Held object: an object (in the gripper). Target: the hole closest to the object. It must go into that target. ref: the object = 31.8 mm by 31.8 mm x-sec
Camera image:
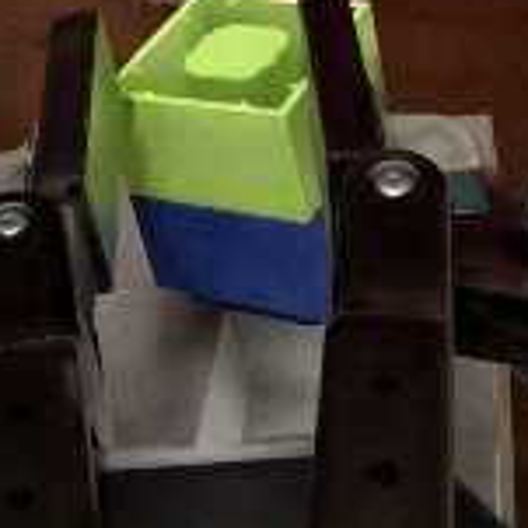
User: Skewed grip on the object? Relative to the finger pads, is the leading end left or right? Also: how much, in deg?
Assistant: Right, 5 degrees

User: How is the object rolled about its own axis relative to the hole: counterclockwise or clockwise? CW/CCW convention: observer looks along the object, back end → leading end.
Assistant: Clockwise

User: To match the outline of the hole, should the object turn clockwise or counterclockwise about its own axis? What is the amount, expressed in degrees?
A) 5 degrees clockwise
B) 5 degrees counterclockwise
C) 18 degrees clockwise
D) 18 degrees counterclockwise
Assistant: D

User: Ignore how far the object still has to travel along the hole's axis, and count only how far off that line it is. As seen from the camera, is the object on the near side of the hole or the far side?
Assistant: far

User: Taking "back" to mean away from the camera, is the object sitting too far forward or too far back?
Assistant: too far back

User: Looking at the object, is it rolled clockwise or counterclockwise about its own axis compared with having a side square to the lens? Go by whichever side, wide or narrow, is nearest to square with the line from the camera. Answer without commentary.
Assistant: Clockwise

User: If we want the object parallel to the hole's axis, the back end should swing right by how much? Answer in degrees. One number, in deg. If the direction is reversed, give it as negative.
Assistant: -1

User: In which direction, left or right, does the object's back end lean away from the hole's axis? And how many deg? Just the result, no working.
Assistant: Right, 1 degree

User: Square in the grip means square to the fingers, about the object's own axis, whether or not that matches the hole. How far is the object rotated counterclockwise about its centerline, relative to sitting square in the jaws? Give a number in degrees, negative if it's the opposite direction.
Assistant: -29
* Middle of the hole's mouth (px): [312, 381]
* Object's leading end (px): [286, 263]
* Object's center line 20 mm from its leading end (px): [263, 167]
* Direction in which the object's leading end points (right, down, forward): [0.23, 0.86, 0.46]
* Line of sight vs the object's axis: 51 degrees
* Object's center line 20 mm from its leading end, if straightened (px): [262, 168]
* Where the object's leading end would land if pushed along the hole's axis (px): [295, 301]
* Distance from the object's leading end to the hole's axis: 19.2 mm
